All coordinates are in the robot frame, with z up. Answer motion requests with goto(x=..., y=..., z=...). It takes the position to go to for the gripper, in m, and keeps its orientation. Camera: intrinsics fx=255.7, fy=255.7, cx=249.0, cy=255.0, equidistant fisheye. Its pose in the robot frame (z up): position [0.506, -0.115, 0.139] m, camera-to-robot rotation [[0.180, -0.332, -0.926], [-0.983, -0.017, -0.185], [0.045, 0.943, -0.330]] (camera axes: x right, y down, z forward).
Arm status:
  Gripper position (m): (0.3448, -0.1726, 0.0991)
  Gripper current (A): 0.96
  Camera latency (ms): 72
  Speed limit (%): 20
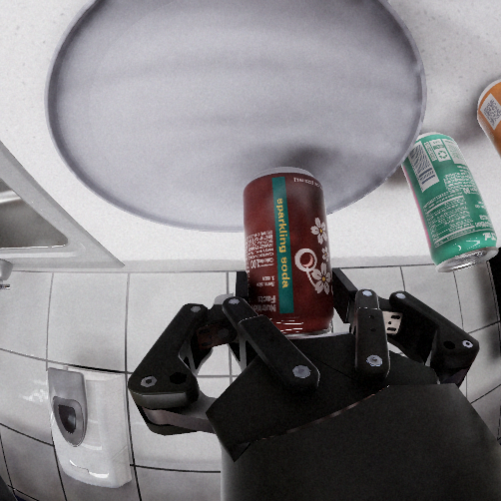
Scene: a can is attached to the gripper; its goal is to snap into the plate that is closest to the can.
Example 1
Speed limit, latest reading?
20%

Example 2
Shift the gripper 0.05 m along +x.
goto(x=0.3948, y=-0.1726, z=0.0991)

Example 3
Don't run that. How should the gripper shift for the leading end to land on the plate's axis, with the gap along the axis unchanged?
goto(x=0.3571, y=-0.1381, z=0.0991)
